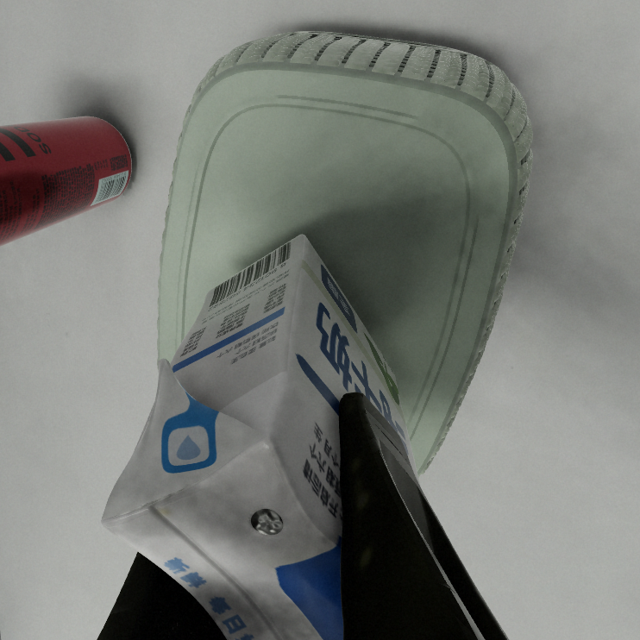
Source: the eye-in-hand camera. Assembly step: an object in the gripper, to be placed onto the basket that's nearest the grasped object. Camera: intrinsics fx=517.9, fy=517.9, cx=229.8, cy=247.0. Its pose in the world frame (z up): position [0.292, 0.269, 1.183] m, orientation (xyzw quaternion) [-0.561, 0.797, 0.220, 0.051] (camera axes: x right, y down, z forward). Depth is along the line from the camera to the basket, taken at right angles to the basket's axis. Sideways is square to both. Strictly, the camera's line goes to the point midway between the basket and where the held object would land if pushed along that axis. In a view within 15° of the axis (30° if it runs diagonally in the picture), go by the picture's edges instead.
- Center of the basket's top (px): (303, 308)
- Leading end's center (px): (300, 328)
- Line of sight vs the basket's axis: 26°
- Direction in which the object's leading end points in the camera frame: [0.17, -0.34, 0.92]
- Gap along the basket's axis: 16.0 mm
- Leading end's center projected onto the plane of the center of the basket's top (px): (308, 311)
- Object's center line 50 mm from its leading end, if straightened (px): (264, 405)

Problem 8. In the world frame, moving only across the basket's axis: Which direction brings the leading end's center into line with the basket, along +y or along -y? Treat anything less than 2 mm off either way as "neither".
neither

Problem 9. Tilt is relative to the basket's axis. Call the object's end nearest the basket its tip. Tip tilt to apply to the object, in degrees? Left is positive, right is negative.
-9°

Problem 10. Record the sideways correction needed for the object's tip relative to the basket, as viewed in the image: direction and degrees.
Right, 9°

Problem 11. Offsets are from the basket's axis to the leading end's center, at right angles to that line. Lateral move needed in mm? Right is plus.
-2.4 mm

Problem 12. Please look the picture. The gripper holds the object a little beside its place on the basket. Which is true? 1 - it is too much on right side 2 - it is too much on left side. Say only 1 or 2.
1

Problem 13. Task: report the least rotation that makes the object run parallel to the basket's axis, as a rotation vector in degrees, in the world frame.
[-8, 5, 0]

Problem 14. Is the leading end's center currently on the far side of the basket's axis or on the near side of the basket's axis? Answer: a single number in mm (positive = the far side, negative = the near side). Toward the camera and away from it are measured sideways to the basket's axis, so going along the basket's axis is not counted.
0.4

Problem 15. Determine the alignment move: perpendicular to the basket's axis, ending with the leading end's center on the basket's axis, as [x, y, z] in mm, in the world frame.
[2.0, 1.5, 0.0]

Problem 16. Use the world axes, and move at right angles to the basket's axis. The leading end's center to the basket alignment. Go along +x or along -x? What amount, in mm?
+x, 2.0 mm
